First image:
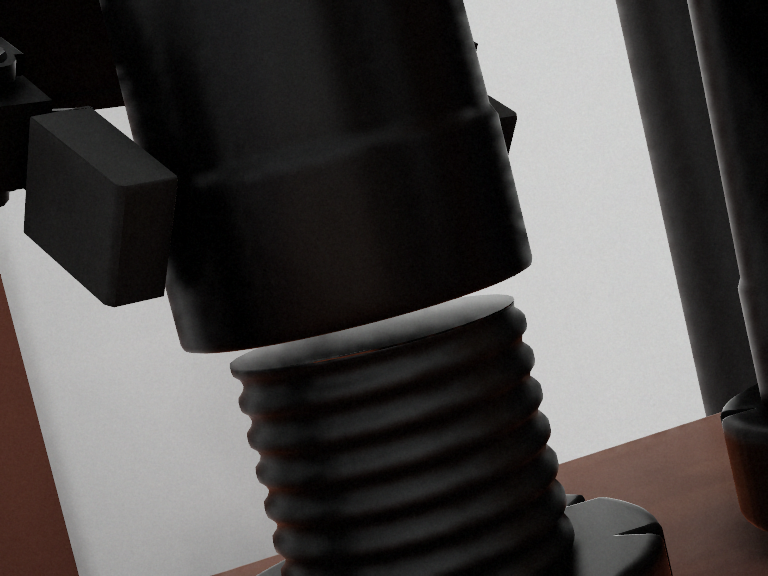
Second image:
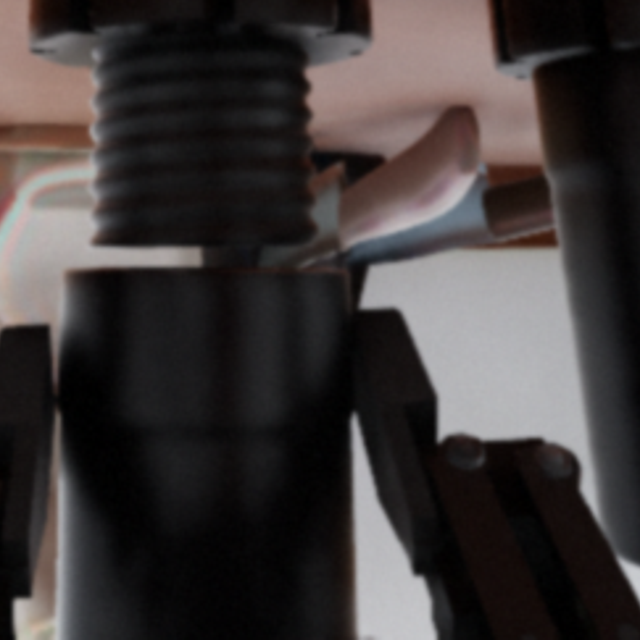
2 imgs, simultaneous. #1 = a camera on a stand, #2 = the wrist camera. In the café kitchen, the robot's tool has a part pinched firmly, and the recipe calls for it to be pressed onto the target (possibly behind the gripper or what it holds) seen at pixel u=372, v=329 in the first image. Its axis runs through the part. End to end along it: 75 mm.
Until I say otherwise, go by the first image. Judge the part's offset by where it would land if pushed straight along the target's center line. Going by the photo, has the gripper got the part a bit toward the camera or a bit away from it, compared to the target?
A bit away from the camera, 2.0 mm.
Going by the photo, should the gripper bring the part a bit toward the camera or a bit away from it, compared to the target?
A bit toward the camera, 2.0 mm.
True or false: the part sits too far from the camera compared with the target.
True
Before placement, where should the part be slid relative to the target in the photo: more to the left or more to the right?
It should be slid more to the right.
